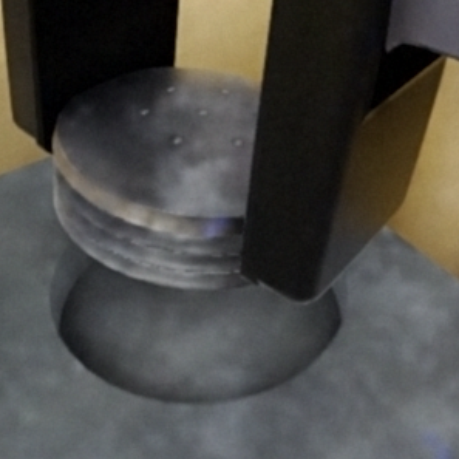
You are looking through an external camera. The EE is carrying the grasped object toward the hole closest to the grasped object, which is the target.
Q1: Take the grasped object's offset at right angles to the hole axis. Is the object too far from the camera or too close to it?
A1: Too far from the camera, by 1.9 mm.
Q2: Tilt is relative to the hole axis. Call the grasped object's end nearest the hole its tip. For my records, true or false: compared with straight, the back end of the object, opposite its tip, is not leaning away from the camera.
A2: False
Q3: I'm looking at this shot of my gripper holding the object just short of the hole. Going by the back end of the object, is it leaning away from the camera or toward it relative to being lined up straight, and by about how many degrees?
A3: Away from the camera, 2°
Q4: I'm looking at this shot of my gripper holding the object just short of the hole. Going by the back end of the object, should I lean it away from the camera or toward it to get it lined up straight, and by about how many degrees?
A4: Toward the camera, 2°
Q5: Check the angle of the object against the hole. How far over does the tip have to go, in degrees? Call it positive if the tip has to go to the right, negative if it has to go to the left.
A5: +8°
